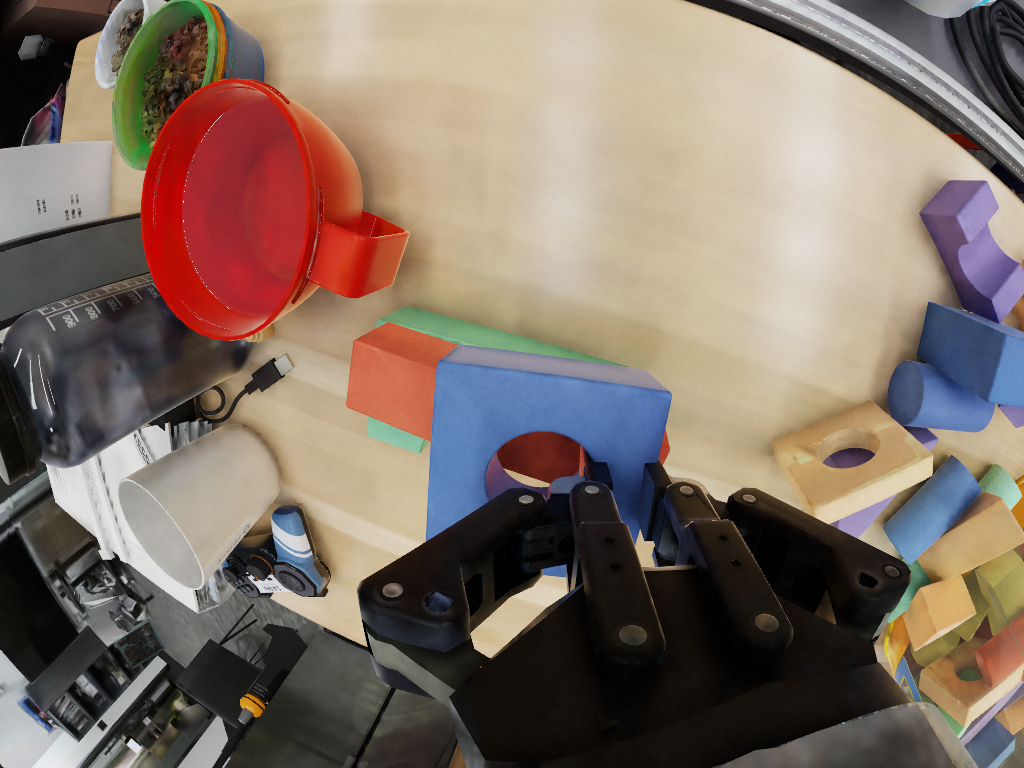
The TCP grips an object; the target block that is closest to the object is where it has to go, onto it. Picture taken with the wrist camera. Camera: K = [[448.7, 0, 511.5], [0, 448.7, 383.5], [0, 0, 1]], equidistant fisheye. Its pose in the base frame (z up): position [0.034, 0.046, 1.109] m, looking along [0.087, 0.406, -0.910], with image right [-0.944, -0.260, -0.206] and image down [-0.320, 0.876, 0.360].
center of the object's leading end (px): (541, 445)
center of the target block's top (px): (495, 430)
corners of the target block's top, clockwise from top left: (351, 340), (672, 449), (638, 514), (344, 409)
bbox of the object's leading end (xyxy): [443, 343, 648, 532]
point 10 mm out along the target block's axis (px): (490, 441)
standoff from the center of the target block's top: 11.4 mm
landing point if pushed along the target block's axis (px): (545, 432)
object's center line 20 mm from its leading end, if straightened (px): (533, 471)

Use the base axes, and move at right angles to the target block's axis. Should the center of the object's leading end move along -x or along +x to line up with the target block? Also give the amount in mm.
20.6 mm +x

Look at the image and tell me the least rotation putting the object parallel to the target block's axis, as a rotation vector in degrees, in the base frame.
[-10, 6, 0]

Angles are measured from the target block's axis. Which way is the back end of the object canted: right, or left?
It's canted right.

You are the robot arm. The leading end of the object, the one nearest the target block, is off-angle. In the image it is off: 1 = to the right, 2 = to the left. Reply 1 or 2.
2

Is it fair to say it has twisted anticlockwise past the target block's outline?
Yes

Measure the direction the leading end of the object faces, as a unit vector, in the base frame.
[0.11, 0.17, -0.98]

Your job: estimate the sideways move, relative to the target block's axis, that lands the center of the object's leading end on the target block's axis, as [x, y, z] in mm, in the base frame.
[20.6, 6.9, 0.0]

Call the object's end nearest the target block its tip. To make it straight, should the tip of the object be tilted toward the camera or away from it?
The tip should be tilted 10° toward the camera.

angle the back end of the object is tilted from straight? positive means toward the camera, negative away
+10°

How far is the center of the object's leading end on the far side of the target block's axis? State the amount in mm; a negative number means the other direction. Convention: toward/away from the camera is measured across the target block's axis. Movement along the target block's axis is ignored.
-8.3

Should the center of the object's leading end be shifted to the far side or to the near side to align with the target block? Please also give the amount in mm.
8.3 mm to the far side

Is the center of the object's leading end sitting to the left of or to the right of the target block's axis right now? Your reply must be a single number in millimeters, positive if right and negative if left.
20.1
